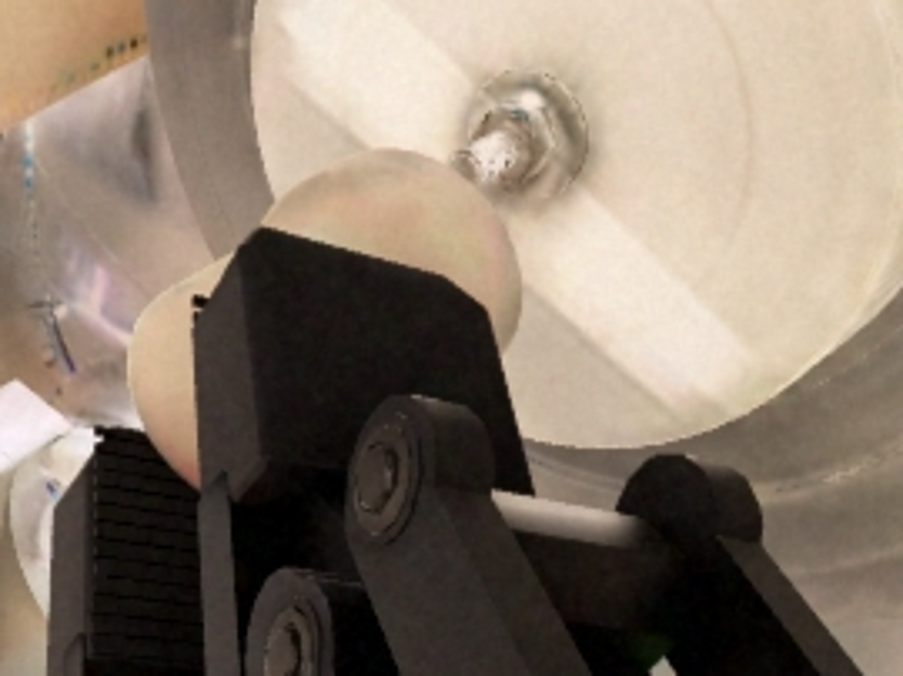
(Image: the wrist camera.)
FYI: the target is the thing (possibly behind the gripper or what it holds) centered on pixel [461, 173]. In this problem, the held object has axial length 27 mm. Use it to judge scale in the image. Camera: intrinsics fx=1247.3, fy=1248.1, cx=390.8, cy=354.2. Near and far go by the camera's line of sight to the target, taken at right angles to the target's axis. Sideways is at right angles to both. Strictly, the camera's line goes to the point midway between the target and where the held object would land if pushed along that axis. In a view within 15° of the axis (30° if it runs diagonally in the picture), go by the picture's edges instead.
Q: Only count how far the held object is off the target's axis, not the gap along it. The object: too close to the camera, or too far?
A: Too close
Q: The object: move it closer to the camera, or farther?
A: Farther
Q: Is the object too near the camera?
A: Yes
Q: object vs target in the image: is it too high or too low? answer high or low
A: low
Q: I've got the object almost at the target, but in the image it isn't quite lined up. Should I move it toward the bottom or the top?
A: top
